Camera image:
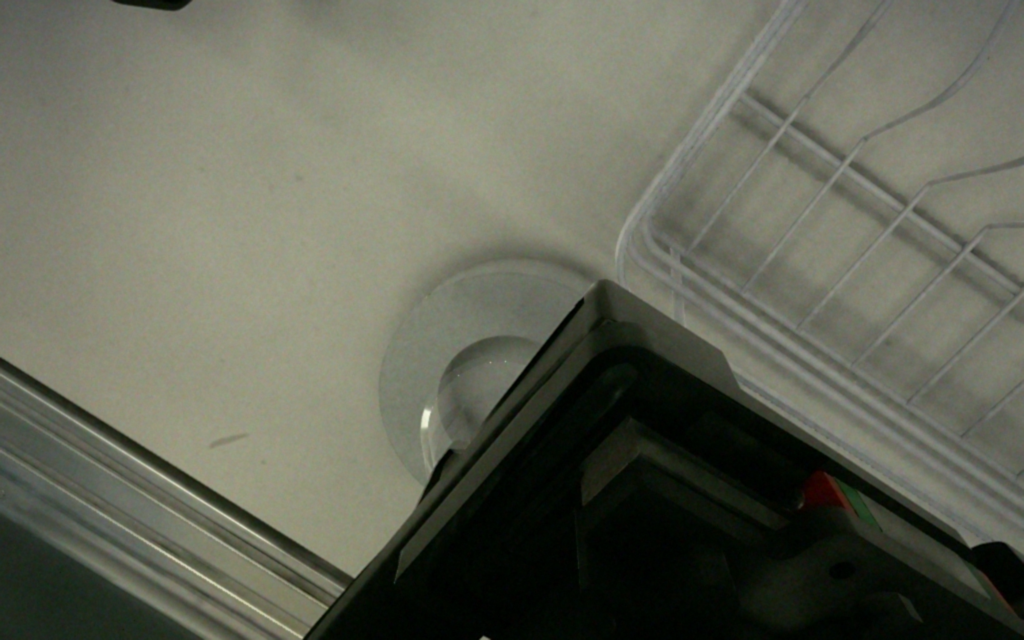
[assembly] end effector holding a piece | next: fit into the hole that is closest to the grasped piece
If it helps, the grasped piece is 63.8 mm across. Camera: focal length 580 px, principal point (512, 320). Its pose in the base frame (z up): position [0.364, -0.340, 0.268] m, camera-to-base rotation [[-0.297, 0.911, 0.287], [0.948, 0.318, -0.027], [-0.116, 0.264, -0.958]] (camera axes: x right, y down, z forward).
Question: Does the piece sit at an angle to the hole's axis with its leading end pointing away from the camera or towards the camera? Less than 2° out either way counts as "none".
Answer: Away
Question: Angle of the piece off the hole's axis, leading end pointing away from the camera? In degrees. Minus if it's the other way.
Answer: 4.7
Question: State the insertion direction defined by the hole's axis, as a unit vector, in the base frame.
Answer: [0.00, 0.00, -1.00]
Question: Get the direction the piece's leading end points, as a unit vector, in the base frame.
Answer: [0.09, -0.21, -0.97]
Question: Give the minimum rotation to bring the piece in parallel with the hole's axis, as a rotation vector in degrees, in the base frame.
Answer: [12, 5, 0]
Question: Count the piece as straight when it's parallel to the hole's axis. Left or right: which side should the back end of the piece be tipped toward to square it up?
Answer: Left
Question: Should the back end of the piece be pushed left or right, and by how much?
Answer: Left, 12.5°
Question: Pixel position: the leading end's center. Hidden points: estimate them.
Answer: (500, 430)
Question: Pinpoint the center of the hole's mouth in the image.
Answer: (509, 405)
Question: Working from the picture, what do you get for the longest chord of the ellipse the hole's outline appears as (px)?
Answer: 147
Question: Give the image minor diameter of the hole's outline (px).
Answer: 134
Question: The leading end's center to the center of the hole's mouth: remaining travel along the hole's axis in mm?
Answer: 24 mm
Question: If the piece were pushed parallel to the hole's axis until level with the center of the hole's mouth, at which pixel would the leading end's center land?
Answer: (508, 405)
